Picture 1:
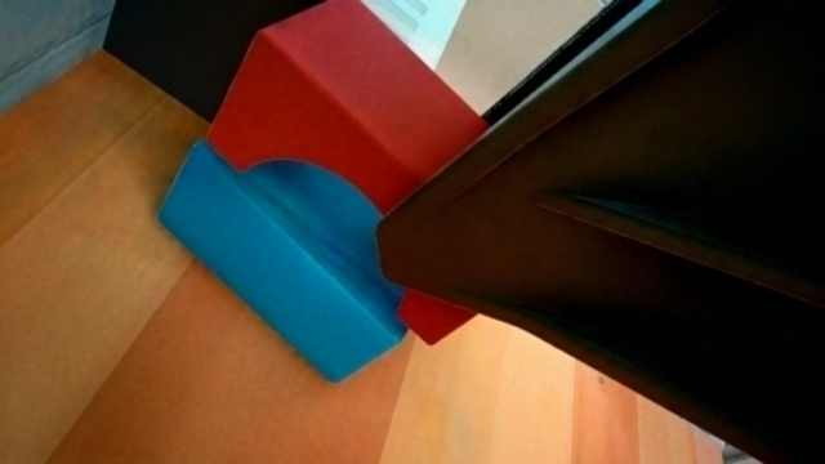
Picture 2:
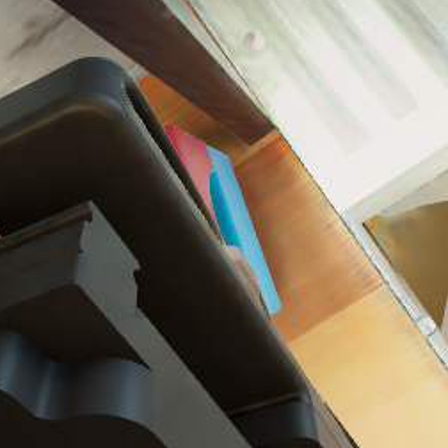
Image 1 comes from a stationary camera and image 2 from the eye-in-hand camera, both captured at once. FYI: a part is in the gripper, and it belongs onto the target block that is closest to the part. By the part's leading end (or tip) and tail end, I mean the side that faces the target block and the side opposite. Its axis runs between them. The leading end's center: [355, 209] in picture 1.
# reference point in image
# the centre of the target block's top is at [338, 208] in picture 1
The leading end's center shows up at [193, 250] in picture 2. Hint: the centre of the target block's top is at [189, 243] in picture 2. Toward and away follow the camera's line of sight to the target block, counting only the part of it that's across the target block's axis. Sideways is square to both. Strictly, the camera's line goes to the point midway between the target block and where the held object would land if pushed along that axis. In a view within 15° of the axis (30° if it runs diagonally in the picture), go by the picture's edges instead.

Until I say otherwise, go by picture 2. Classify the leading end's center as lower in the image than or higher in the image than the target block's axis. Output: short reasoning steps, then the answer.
Leading end at [193, 250], target block at [189, 243]
Gap along the axis ≈ 2.2 mm
Pushed straight on, it lands at [195, 250]
Its miss has a component of 7.1 px toward the bottom of the picture
Scale that way ≈ 3.26 px/mm
Offset = 7.1 / 3.26 = 2.2 mm
=> Lower
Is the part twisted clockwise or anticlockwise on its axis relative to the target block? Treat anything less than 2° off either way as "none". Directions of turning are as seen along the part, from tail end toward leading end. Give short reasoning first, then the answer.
Across its leading end, its midline runs from [162, 160] to [226, 347]
Matched to the target block, that would run from [164, 160] to [225, 347]
So it's rolled about 1° anticlockwise
=> none
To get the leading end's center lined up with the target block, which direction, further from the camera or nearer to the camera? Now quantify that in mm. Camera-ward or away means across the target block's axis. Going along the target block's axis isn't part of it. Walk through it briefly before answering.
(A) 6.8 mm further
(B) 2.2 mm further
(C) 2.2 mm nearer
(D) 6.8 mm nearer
Picture 2: leading end at [193, 250], target block at [189, 243]
Picture 1: leading end at [355, 209], target block at [338, 208]
Let g be the gap along the axis, d the offset away from picture 2's camera, and s the offset downward in picture 2
s ≈ 2.2 mm
In picture 2 it looks -1.4 mm out along the axis: 0.32 g + 0.95 d - 0.02 s = -1.4
In picture 1 it looks 2.3 mm out along the axis: 0.71 g - 0.64 d - 0.29 s = 2.3
Solving: g = 2.2 mm, d = -2.2 mm
=> B
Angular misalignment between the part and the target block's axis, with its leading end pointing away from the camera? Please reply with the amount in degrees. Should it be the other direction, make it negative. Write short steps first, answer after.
If it were straight, the part would be seen about 18° from end-on
It's seen about 19° from end-on
Its tail end leans 19 - 18 = 1° further from the camera, so its leading end points nearer to the camera
=> -1
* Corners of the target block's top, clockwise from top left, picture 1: [192, 142], [283, 91], [455, 261], [402, 342]
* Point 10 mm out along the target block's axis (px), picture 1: [362, 182]
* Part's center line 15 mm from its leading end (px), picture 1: [392, 168]
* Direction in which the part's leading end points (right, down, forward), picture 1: [-0.55, 0.51, 0.67]
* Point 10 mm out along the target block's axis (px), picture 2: [178, 242]
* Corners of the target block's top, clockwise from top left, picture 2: [121, 176], [203, 141], [265, 318], [175, 347]
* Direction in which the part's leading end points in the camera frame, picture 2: [0.38, 0.10, 0.92]
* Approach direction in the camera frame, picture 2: [0.36, 0.09, 0.93]
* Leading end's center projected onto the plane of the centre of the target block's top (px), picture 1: [350, 214]
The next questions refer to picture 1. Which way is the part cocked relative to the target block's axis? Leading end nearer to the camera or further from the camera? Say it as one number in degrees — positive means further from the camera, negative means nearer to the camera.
1
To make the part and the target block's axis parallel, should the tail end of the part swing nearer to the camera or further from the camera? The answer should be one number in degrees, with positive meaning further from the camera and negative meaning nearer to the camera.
1
